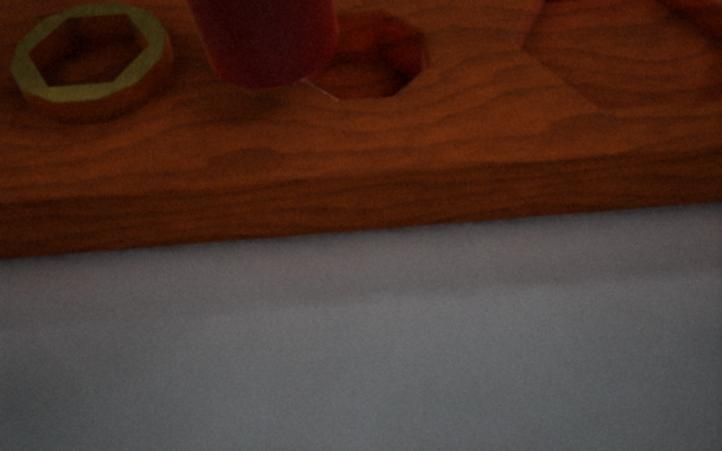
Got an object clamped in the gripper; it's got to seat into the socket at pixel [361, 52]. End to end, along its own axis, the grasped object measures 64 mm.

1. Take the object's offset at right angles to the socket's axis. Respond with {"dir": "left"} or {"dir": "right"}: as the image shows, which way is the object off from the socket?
{"dir": "left"}
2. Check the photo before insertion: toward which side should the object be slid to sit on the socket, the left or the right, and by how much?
The right, 16.5 mm
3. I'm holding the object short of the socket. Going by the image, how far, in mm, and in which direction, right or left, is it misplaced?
16.5 mm, left
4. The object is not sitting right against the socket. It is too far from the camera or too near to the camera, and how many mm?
Too near to the camera, by 11.5 mm.
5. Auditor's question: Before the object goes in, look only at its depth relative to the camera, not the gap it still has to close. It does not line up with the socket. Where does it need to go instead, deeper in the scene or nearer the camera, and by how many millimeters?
Deeper in the scene, 11.5 mm
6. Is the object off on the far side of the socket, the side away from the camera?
No
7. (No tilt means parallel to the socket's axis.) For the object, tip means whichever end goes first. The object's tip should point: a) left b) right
a
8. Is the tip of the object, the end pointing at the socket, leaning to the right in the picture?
Yes
